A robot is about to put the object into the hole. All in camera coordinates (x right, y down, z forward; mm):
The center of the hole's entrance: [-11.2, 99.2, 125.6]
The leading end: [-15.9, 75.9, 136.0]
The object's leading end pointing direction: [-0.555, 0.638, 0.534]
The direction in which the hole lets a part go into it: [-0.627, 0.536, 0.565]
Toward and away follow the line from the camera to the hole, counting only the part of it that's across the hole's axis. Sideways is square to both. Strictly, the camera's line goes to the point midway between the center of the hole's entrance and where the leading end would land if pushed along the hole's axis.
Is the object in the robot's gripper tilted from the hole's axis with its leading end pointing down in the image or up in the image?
Down
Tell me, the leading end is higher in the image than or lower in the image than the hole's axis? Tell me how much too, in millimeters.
25.6 mm higher
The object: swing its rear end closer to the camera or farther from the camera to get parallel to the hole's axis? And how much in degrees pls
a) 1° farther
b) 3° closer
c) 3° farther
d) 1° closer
c
